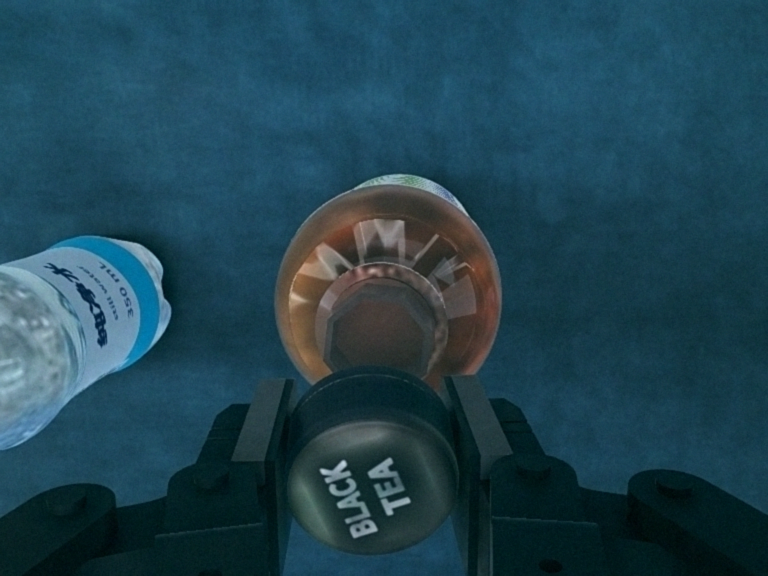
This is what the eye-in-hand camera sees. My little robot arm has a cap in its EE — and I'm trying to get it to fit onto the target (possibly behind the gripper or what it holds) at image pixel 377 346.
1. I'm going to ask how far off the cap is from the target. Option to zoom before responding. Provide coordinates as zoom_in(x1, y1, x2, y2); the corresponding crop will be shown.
zoom_in(170, 210, 530, 570)
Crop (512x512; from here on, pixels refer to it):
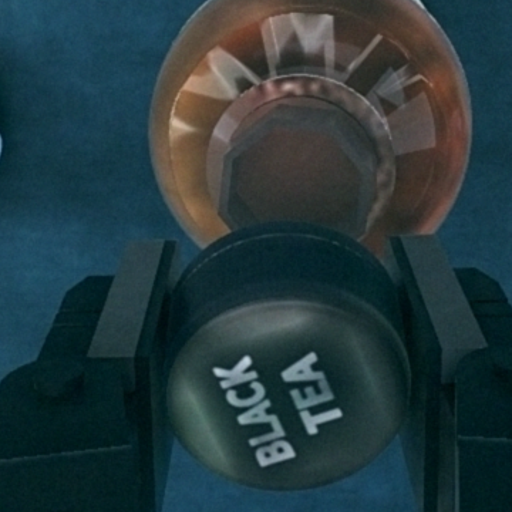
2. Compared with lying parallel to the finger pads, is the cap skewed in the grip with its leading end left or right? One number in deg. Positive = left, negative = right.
0
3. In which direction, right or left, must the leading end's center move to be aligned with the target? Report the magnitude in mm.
Left, 2.2 mm
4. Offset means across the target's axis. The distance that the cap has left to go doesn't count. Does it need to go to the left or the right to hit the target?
left
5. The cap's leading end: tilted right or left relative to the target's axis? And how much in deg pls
Left, 7°
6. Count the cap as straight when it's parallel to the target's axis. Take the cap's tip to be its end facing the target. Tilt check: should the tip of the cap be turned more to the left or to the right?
right
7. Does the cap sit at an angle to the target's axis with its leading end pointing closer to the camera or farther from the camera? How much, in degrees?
Closer, 13°
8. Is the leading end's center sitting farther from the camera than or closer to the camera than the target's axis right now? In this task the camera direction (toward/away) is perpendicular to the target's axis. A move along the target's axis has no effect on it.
Farther
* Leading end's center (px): (284, 320)
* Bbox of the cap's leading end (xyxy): [167, 218, 400, 414]
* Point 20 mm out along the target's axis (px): (286, 229)
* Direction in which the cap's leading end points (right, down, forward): [-0.04, -0.40, 0.91]
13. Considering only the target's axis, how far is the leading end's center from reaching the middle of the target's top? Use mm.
Hard to tell from nearly end-on: about 21 to 40 mm. A side view would help.
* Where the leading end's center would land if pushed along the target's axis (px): (297, 253)
